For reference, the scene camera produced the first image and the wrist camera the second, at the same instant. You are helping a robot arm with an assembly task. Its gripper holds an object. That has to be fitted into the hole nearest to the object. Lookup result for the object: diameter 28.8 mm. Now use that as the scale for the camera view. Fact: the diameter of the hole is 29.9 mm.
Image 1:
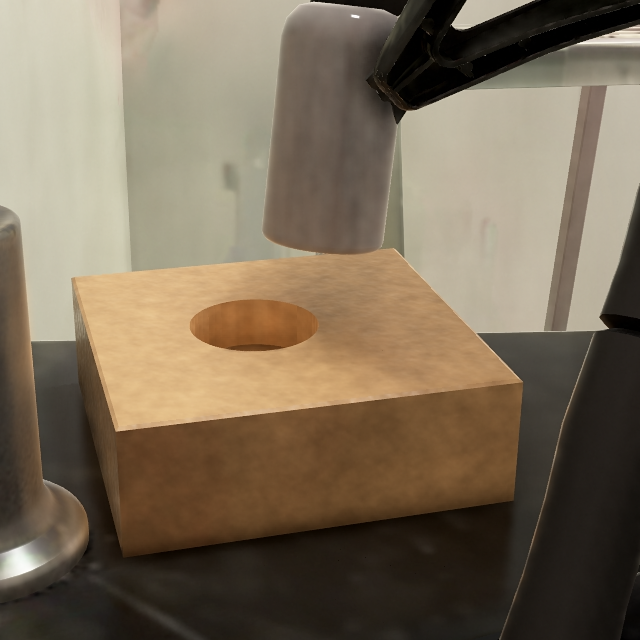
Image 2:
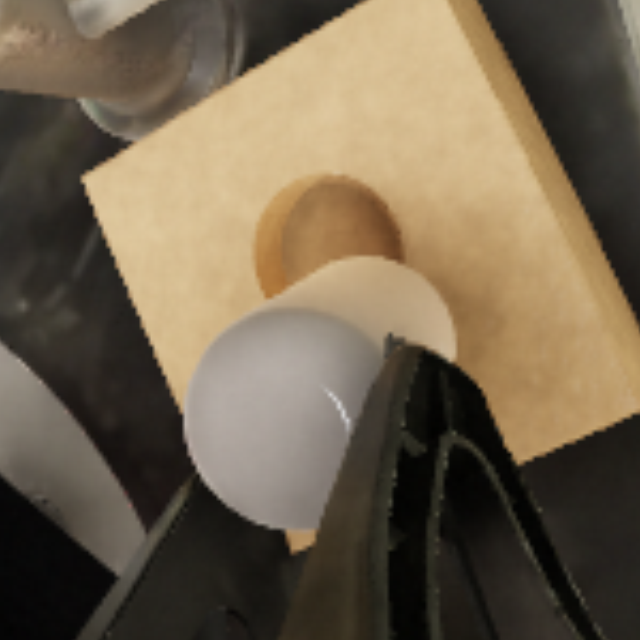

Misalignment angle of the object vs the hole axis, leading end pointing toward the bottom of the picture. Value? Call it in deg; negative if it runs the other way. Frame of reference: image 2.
-6

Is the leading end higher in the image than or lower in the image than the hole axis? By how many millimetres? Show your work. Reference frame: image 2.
Leading end at (369, 341), hole at (326, 254)
Gap along the axis ≈ 15.9 mm
Pushed straight in, it lands at (401, 329)
Its miss has a component of 90.6 px toward the bottom of the picture
Scale that way ≈ 5.54 px/mm
Offset = 90.6 / 5.54 = 16.4 mm
=> 16.4 mm lower

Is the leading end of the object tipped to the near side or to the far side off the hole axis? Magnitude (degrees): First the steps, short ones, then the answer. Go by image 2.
Leading end at (369, 341)
50 mm back along its center line: (290, 425)
If it were straight, that would be at (223, 394)
The difference has a component of 53.2 px to the near side
At about 7.15 px/mm, that's 53.2 / 7.15 = 7.4 mm
Its rear end leans asin(7.4 / 50) = 9° that way, so its leading end points to the far side
=> 9 degrees to the far side

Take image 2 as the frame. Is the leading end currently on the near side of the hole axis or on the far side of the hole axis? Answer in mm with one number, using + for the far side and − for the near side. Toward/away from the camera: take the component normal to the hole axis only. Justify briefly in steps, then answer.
Image 2: leading end at (369, 341), hole at (326, 254)
Image 1: leading end at (321, 242), hole at (254, 324)
Let g be the gap along the axis, d the offset away from image 2's camera, and s the offset downward in image 2
s ≈ 16.4 mm
In image 2 it looks -4.9 mm out along the axis: 0.4 g + 0.91 d - 0.09 s = -4.9
In image 1 it looks 19.0 mm out along the axis: 0.92 g - 0.4 d + 0.01 s = 19.0
Solving: g = 15.8 mm, d = -10.7 mm
=> -10.7
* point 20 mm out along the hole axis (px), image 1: (253, 243)
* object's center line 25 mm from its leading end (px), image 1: (333, 137)
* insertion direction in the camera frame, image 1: [-0.01, 0.92, 0.40]
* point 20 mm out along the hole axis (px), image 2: (278, 262)
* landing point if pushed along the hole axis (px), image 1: (320, 304)

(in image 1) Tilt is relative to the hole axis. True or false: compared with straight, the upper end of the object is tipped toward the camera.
False

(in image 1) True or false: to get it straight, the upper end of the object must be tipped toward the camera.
True
